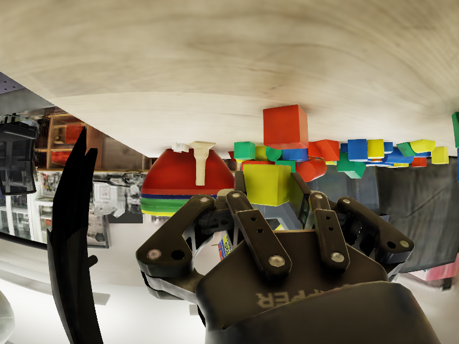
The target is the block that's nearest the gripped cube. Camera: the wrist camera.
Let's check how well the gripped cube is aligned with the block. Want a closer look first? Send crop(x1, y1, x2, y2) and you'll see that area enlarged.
crop(190, 110, 320, 240)
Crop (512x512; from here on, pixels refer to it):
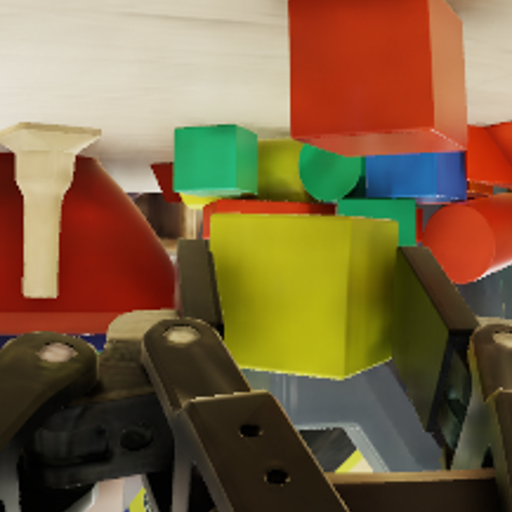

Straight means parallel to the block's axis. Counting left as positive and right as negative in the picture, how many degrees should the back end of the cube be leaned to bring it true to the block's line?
-2°

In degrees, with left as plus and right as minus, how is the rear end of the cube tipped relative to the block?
+2°

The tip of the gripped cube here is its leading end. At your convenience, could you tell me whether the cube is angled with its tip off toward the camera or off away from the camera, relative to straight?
Toward

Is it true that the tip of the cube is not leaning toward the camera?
No

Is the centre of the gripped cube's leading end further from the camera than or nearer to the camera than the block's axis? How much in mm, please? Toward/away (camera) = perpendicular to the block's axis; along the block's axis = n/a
Unclear from this view: somewhere between 8.0 mm nearer and 6.0 mm further. I'd look again from closer, or from another side.

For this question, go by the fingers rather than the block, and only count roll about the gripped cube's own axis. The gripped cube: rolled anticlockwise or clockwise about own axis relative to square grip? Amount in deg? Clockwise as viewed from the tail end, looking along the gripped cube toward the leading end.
anticlockwise, 34 degrees
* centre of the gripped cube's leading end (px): (309, 216)
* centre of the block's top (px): (384, 145)
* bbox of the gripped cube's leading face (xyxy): [208, 212, 399, 220]
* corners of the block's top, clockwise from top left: (288, 139), (434, 130), (469, 151), (343, 157)
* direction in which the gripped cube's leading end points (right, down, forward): [0.03, -1.00, -0.02]

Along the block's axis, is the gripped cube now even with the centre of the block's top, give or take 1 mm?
no
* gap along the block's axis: 14.9 mm
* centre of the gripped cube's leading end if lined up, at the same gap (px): (385, 217)
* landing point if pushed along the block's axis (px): (308, 142)
